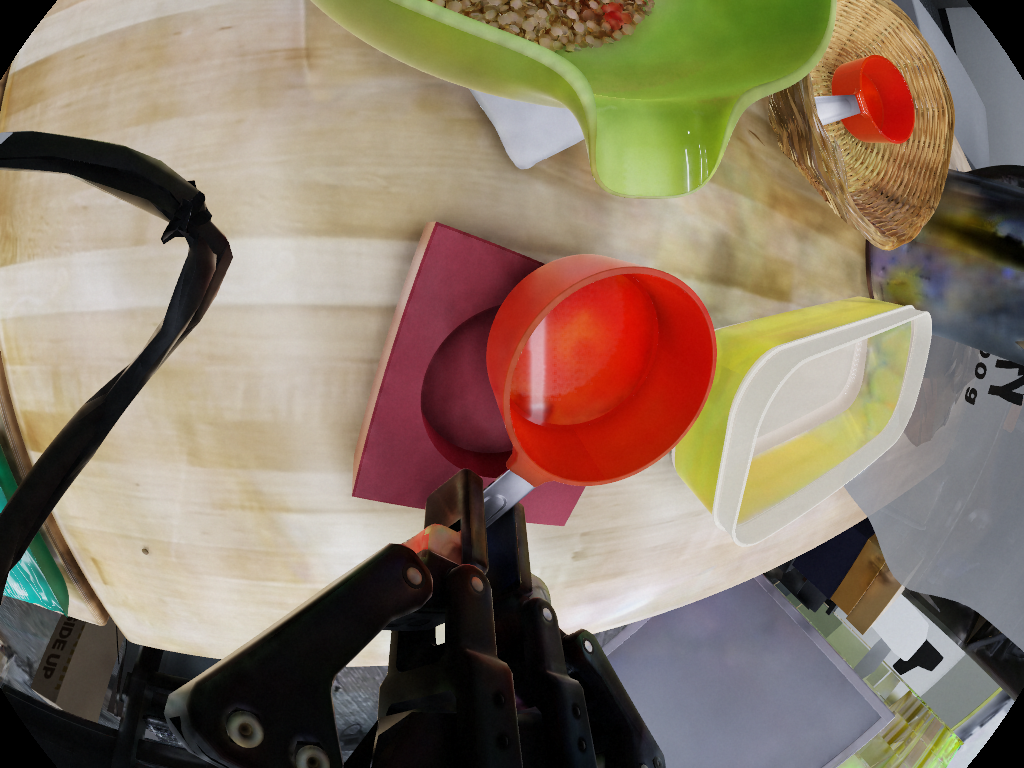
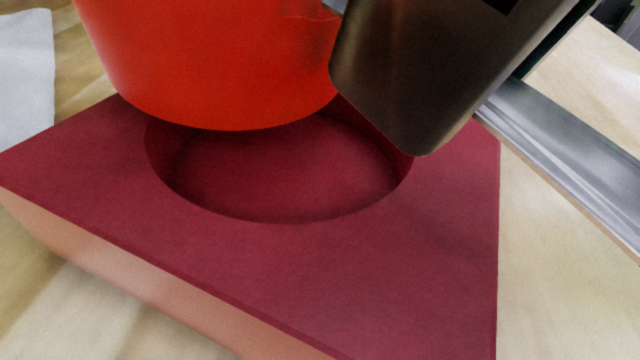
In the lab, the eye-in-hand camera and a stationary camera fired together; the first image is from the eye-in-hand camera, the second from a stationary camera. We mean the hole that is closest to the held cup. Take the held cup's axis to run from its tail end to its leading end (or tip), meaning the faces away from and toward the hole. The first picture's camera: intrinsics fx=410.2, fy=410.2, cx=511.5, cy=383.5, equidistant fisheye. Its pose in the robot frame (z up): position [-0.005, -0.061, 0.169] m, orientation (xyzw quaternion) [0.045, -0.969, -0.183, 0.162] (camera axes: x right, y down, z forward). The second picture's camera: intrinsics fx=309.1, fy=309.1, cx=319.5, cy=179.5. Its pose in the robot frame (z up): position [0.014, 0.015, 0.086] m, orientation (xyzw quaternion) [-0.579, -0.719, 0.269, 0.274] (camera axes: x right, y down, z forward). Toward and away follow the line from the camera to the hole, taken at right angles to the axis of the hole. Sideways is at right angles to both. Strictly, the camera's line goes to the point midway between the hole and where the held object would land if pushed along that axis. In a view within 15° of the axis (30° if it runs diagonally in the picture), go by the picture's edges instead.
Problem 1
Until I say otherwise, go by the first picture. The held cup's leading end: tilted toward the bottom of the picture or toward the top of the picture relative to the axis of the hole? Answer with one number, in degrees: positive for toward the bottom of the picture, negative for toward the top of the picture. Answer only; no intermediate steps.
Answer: -4
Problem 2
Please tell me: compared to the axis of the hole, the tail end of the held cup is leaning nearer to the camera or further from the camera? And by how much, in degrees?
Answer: 0°
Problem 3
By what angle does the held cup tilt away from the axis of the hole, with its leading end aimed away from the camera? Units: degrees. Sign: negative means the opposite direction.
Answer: 0
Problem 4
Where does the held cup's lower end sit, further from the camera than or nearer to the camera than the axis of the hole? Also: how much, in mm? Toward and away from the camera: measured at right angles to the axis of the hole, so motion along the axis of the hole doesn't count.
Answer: Further, 2 mm
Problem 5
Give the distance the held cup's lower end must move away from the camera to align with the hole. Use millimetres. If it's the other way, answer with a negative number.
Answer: -2
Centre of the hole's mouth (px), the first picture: [517, 397]
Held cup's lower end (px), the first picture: [579, 348]
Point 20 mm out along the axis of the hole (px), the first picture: [536, 421]
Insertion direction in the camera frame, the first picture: [-0.30, -0.37, 0.88]
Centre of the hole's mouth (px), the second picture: [286, 119]
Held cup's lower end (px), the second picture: [235, 62]
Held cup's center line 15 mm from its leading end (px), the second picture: [231, 12]
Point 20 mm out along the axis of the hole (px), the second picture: [287, 48]
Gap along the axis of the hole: 5 mm
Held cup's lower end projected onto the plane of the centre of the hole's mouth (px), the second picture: [236, 76]
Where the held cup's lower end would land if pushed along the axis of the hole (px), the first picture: [573, 344]
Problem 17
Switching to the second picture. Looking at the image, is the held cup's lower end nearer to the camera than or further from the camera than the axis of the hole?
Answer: Further
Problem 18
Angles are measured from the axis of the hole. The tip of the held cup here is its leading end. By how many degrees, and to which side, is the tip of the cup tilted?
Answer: 2° to the left
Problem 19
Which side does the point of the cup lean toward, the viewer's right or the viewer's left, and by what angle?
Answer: The viewer's left, 2°
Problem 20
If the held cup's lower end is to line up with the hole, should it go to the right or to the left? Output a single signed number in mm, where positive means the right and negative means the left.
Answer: 14
